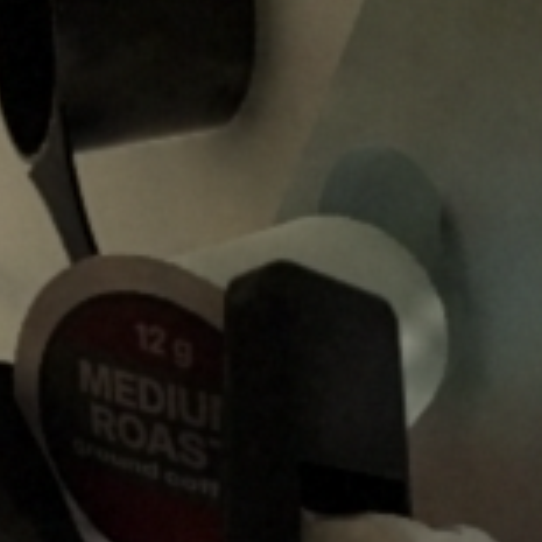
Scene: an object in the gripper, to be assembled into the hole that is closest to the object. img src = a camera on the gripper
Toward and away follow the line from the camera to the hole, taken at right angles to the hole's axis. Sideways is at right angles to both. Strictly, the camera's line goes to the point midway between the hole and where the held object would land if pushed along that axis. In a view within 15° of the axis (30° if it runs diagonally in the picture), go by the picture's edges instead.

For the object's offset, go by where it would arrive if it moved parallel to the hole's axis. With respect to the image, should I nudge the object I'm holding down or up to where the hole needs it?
up
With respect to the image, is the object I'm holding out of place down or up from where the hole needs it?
down
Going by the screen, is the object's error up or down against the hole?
The error is down on the screen.
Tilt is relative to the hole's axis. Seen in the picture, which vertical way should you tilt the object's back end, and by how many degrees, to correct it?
Up, 11°
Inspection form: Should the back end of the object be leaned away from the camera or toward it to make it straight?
The back end should be leaned 26° away from the camera.
